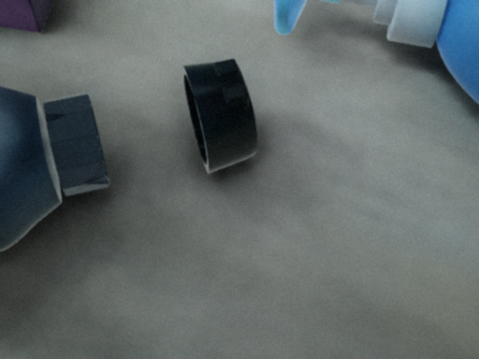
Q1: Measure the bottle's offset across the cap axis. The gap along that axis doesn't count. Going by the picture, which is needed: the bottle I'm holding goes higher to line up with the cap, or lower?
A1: lower
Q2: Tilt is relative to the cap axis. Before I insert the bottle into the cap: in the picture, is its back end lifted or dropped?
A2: Lifted
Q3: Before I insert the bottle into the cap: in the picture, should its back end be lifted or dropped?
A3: Dropped
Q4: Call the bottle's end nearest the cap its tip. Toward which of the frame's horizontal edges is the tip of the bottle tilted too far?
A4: Toward the bottom edge
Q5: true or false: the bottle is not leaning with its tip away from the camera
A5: false
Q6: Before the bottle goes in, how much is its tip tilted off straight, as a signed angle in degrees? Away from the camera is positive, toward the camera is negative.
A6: +3°
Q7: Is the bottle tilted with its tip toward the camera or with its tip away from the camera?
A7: It's tilted 3° with its tip away from the camera.
